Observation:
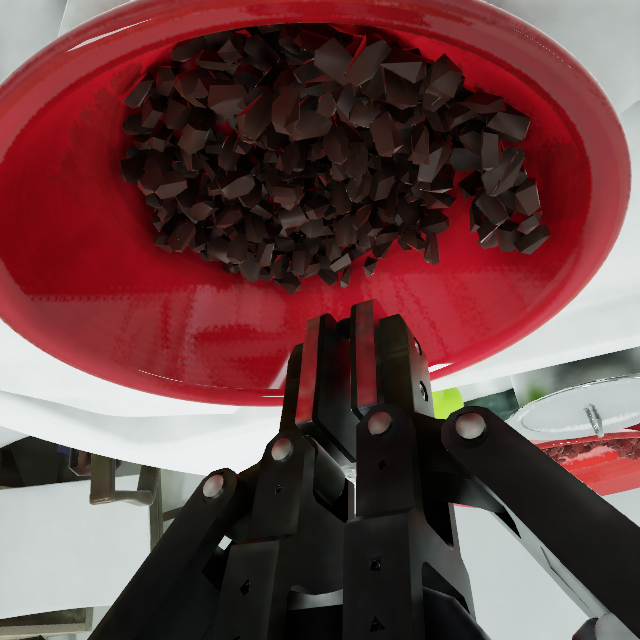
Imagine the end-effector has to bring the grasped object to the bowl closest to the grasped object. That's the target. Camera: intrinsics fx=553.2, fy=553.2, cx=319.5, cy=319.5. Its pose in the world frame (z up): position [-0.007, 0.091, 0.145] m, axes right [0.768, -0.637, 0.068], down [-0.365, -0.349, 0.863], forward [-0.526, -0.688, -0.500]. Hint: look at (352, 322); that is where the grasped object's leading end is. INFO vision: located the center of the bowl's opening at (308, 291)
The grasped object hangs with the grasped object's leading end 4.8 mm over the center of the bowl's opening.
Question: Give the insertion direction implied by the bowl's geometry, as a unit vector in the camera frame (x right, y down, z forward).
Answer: [-0.07, -0.86, 0.50]
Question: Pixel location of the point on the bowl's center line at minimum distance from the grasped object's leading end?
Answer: (310, 306)
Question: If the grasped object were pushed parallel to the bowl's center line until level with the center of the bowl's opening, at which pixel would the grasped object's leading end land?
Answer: (351, 307)
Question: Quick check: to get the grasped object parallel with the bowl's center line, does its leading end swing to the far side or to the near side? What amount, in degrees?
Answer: 0°
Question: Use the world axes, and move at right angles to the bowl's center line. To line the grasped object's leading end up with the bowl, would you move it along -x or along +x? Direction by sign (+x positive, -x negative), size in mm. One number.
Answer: -2.8
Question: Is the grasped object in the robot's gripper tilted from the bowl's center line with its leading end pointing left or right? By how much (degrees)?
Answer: 0°
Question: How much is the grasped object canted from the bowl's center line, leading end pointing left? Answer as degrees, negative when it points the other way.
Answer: 0
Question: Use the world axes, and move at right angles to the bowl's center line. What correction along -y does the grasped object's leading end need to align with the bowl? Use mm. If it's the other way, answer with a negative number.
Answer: -15.2
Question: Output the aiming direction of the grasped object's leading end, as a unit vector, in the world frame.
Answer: [0.00, 0.00, -1.00]
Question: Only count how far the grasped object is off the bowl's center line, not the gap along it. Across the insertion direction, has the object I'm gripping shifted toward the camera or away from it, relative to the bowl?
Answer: It has shifted away from the camera.
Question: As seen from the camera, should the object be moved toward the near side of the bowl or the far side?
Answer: near
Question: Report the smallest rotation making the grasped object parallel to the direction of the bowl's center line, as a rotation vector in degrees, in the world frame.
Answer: [0, 0, 0]
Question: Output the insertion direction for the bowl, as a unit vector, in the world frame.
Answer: [0.00, 0.00, -1.00]
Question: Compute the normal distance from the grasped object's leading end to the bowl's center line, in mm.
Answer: 15.5
